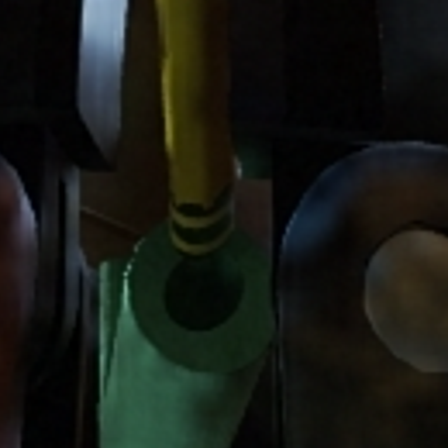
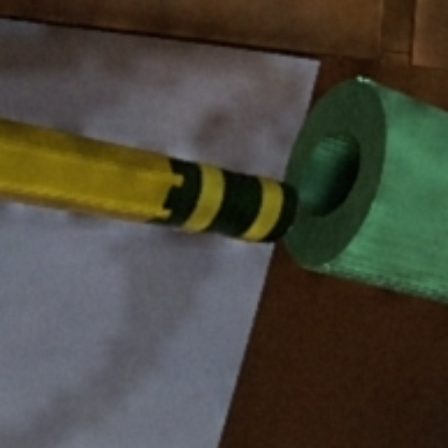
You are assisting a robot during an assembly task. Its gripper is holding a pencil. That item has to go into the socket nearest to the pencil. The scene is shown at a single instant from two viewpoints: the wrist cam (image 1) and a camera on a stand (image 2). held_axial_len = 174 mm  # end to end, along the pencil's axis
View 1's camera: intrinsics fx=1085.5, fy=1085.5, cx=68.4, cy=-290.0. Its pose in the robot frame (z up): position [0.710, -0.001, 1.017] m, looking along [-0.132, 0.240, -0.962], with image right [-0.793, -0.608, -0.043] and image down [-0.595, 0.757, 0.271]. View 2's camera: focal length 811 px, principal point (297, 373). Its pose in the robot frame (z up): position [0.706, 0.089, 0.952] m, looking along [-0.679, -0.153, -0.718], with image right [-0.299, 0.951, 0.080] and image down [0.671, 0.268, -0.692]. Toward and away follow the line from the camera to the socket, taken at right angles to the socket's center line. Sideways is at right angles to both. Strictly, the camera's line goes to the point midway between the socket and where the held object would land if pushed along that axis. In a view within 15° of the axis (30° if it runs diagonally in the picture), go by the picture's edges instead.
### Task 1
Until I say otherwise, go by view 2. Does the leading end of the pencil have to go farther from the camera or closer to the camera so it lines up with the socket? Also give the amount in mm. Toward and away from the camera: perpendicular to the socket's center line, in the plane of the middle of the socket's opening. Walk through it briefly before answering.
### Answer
View 2: leading end at (285, 213), socket at (328, 174)
View 1: leading end at (205, 236), socket at (203, 289)
Let g be the gap along the axis, d the offset away from view 2's camera, and s the offset downward in view 2
s ≈ 4.8 mm
In view 2 it looks 3.0 mm out along the axis: 0.87 g + 0.5 d - 0.02 s = 3.0
In view 1 it looks -1.5 mm across the axis (right is positive): 0.72 d - 0.7 s = -1.5
Solving: g = 2.1 mm, d = 2.6 mm
Final answer: Closer, 2.6 mm
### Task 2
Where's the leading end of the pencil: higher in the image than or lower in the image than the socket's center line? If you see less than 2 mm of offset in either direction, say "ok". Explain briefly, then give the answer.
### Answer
Leading end at (285, 213), socket at (328, 174)
Gap along the axis ≈ 2.1 mm
Pushed straight in, it lands at (302, 218)
Its miss has a component of 49.2 px down in the image
Scale that way ≈ 10.22 px/mm
Offset = 49.2 / 10.22 = 4.8 mm
Final answer: Lower
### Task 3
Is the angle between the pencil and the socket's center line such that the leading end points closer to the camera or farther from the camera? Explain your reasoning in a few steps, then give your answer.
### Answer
If it were straight, the pencil would be seen about 62° from end-on
It's seen about 55° from end-on
Its tail end leans 62 - 55 = 7° closer to the camera, so its leading end points farther from the camera
Final answer: Farther
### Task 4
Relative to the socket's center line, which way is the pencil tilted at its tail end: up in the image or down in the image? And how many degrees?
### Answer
Down, 4 degrees
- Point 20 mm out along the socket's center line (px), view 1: (226, 209)
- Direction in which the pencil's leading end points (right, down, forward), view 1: [0.09, 0.78, 0.62]
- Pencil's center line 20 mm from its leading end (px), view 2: (97, 176)
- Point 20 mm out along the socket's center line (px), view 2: (135, 112)
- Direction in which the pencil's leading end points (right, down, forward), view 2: [0.80, 0.04, 0.60]
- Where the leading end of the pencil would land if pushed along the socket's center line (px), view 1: (203, 244)
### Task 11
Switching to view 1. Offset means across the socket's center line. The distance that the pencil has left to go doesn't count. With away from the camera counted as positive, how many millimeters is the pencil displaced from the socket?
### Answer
5.2 mm
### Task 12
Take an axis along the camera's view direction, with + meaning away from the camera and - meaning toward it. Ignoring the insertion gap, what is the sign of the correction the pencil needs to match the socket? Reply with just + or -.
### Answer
-
